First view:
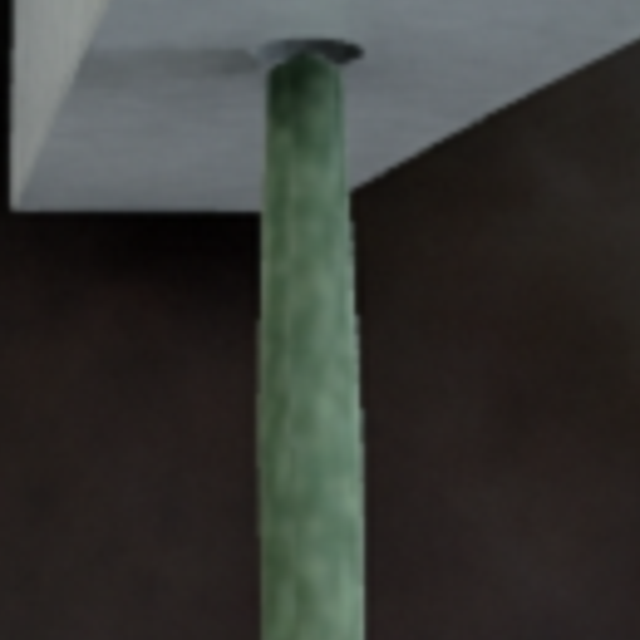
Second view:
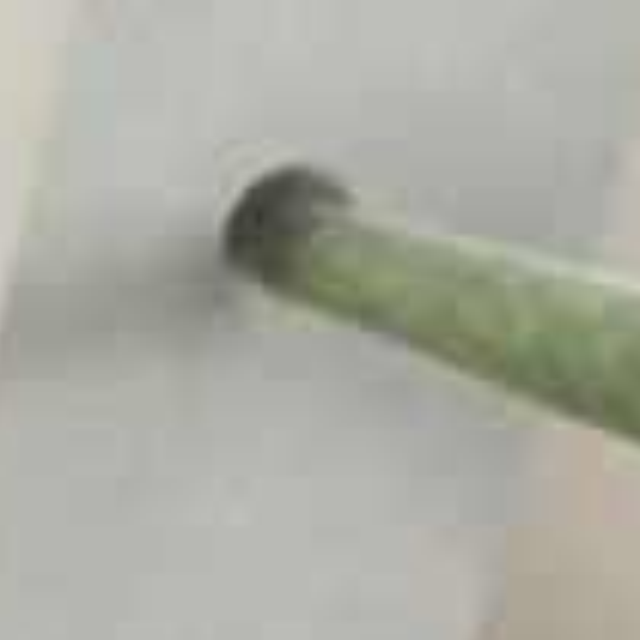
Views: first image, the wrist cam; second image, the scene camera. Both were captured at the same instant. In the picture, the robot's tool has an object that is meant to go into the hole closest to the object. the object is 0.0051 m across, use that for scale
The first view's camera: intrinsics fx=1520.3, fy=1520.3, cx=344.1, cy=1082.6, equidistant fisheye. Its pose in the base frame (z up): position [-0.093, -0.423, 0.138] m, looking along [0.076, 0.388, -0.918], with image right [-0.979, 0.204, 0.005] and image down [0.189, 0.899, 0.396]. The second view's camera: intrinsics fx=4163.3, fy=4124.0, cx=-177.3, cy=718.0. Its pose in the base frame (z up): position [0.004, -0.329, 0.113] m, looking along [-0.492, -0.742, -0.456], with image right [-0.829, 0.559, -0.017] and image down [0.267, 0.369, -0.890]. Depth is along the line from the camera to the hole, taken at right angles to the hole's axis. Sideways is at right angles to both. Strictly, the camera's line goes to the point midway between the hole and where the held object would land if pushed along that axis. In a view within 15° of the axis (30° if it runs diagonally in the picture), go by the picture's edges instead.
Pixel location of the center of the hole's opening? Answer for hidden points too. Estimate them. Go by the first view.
(308, 52)

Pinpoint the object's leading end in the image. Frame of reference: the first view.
(303, 58)

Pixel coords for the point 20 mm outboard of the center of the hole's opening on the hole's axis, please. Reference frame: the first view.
(306, 410)

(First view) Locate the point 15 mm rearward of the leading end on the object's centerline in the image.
(307, 317)

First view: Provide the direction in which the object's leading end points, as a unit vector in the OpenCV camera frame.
[-0.02, -0.97, -0.25]

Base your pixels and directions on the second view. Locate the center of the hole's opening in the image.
(290, 236)

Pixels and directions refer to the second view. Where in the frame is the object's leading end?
(287, 246)

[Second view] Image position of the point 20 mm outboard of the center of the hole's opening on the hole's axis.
(556, 417)

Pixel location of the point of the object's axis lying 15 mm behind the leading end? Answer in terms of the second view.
(491, 315)

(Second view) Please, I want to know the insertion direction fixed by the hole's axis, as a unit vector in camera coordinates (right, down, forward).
[-0.37, -0.42, 0.83]

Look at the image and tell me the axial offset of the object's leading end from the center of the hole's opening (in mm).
0

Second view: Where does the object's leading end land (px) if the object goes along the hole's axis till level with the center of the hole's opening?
(284, 243)

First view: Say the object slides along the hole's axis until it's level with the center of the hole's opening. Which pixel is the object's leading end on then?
(304, 53)

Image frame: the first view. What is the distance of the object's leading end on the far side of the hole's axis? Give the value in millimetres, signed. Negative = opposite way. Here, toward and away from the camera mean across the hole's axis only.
0

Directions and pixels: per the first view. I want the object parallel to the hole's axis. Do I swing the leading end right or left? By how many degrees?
1° right

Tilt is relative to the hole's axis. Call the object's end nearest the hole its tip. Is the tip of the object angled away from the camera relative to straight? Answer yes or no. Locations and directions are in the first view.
yes

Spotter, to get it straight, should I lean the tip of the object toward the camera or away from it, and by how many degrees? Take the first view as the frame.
Toward the camera, 9°

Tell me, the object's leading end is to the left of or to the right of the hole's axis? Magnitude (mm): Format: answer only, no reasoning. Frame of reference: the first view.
0 mm
